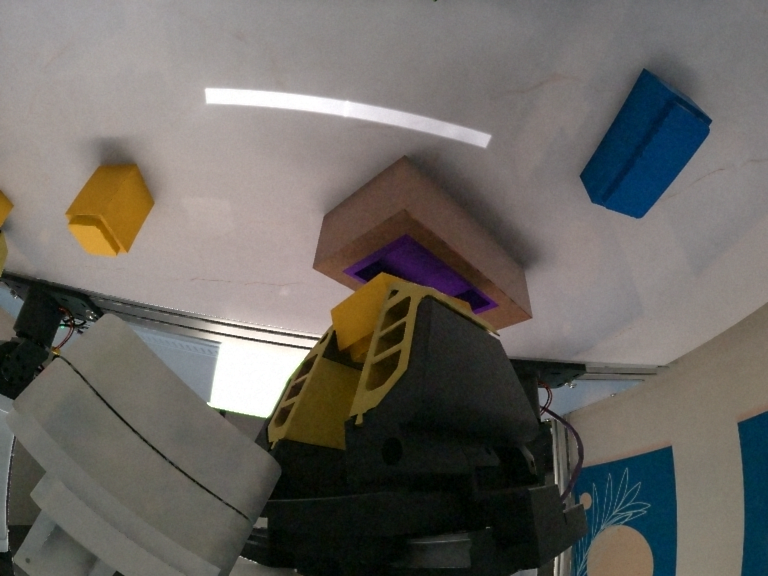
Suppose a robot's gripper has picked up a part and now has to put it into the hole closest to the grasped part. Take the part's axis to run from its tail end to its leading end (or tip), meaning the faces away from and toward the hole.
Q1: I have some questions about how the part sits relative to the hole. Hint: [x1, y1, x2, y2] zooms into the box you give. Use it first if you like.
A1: [250, 110, 540, 400]
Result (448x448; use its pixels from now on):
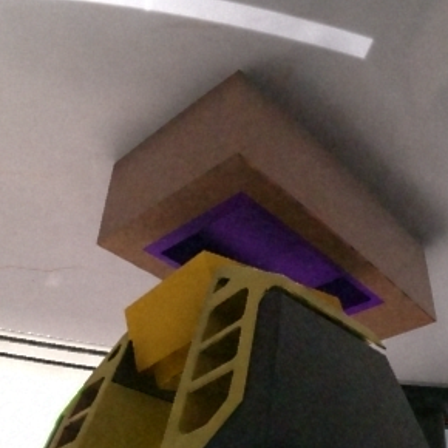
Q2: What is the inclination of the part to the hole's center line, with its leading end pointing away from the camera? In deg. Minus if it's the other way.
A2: -4.1
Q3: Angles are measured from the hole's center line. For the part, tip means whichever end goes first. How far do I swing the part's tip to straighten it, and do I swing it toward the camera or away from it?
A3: 4.1°, away from the camera
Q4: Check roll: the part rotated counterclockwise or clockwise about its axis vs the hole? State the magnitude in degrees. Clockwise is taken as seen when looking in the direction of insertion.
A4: 0.2° counterclockwise
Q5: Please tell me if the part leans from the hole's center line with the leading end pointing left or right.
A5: Left
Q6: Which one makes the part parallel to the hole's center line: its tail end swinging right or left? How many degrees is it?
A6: 15.7° left
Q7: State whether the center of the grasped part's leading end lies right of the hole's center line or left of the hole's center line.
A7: Left
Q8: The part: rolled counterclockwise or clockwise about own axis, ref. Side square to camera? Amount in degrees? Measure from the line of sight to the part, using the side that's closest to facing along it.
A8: 34.5° counterclockwise
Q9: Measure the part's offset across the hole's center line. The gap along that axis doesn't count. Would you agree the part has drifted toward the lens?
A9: Yes
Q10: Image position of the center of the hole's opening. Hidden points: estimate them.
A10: [273, 278]
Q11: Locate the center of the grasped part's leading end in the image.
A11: [241, 303]
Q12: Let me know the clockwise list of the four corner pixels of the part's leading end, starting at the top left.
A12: [123, 309], [203, 249], [338, 297], [266, 338]
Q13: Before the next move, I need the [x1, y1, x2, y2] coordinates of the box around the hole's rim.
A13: [159, 204, 372, 329]
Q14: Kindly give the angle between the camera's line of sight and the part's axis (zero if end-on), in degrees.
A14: 65.5
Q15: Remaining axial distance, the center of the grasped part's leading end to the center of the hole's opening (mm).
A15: 15 mm
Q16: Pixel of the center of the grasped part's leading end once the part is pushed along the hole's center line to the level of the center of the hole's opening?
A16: [242, 260]
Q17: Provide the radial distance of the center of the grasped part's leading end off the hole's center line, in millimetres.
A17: 15
